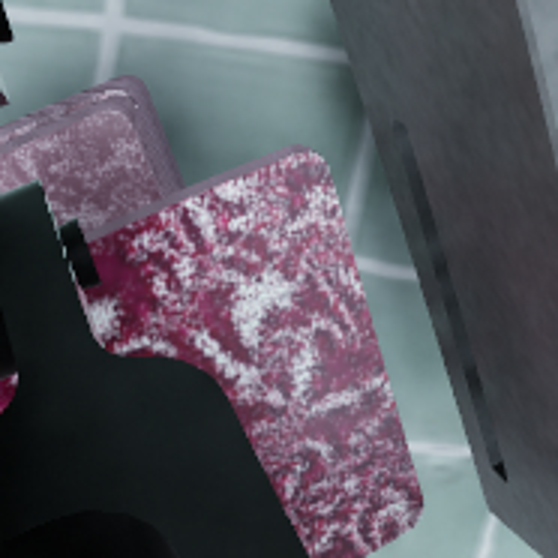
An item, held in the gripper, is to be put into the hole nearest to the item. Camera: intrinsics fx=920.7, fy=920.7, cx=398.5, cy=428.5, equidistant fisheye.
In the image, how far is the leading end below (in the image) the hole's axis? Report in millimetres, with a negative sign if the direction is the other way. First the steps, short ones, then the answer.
Leading end at (377, 341), hole at (454, 316)
Gap along the axis ≈ 12.2 mm
Pushed straight in, it lands at (451, 302)
Its miss has a component of 13.1 px up in the image
Scale that way ≈ 7.12 px/mm
Offset = 13.1 / 7.12 = 1.8 mm
So: -1.8
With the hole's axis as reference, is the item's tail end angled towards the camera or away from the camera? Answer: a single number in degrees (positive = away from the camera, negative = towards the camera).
-11
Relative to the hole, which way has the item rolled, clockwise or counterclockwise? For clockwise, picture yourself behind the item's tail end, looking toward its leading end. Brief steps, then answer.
Across its leading end, its midline runs from (320, 145) to (424, 507)
Matched to the hole, that would run from (327, 145) to (418, 503)
So it's rolled about 3° counterclockwise
So: Counterclockwise
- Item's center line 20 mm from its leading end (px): (253, 409)
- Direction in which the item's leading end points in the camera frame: [0.78, -0.46, 0.42]
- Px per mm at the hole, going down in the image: 7.1
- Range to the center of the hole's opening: 13.0 cm
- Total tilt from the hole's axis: 11°
